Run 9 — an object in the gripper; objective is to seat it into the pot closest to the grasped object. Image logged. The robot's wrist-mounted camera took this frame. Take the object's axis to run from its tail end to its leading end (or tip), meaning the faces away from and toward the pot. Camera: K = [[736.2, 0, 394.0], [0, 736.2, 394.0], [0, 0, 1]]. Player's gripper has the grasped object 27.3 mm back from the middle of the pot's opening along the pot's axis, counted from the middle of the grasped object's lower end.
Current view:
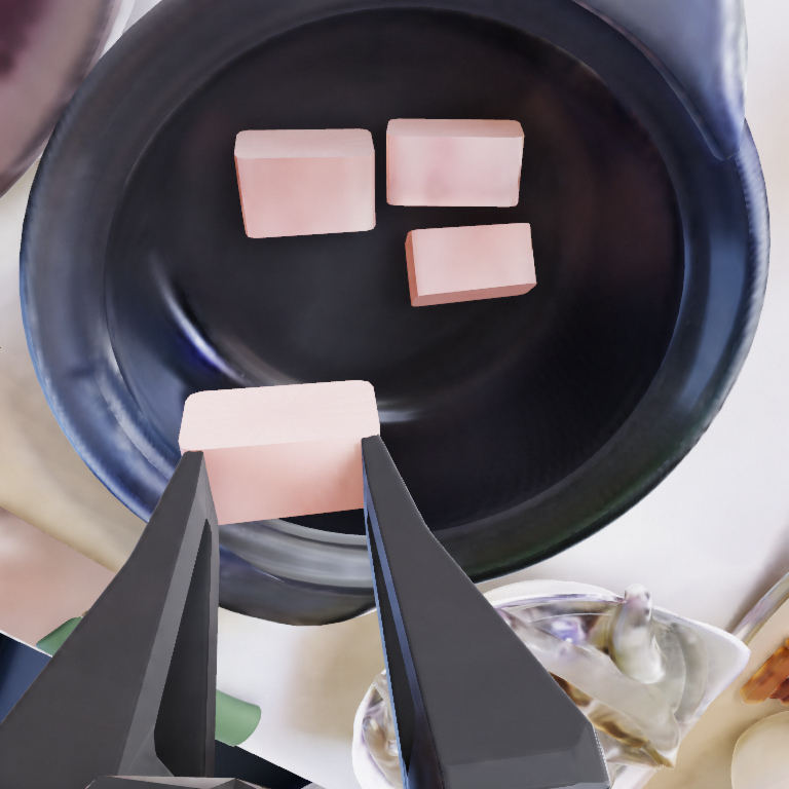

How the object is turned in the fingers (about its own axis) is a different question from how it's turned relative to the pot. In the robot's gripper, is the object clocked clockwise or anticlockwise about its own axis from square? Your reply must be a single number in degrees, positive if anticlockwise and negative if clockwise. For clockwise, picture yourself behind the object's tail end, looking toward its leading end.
1

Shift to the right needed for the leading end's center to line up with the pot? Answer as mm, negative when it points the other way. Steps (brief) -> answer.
Leading end at (285, 422), pot at (401, 348)
Gap along the axis ≈ 27.3 mm
Pushed straight in, it lands at (286, 355)
Its miss has a component of 114.3 px to the left
Scale that way ≈ 3.98 px/mm
Offset = 114.3 / 3.98 = 28.7 mm
Answer: 28.7

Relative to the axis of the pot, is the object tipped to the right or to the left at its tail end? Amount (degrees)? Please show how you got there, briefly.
Leading end at (285, 422)
10 mm back along its center line: (285, 452)
If it were straight, that would be at (284, 452)
The difference has a component of 0.7 px to the right
At about 4.81 px/mm, that's 0.7 / 4.81 = 0.1 mm
Its tail end leans asin(0.1 / 10) = 1° that way, so its leading end points to the left
Answer: 1° right

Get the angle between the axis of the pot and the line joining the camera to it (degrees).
33

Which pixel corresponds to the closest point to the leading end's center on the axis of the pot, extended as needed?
(414, 413)
